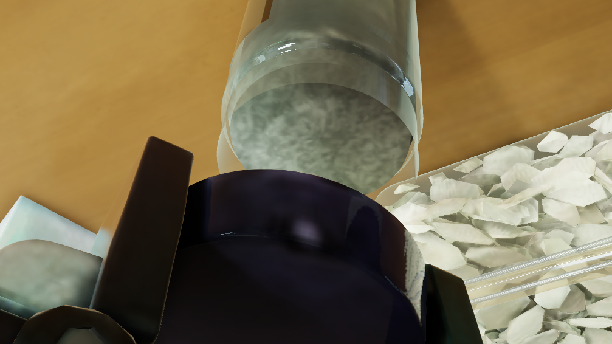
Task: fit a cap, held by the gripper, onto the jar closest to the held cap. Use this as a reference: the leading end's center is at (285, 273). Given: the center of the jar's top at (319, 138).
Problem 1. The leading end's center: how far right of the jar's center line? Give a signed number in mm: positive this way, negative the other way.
-3.4

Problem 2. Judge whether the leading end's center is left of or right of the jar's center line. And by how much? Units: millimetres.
left, 3.4 mm

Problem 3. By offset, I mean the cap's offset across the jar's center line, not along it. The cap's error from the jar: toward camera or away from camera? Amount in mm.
Toward camera, 3.5 mm.

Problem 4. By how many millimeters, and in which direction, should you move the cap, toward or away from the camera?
3.5 mm away from the camera

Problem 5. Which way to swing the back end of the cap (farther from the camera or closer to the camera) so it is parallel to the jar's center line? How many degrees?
farther, 0.4°

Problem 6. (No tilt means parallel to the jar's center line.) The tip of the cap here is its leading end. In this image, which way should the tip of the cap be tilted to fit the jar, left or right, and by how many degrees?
Left, 3.1 degrees
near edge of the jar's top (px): (329, 62)
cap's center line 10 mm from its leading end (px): (274, 324)
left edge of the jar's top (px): (229, 128)
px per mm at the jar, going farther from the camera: 3.8
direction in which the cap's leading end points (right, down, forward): [0.13, -0.66, 0.74]
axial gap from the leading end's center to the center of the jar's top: 38.5 mm
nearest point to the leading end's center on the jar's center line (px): (304, 289)
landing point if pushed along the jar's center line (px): (304, 123)
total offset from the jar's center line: 4.9 mm
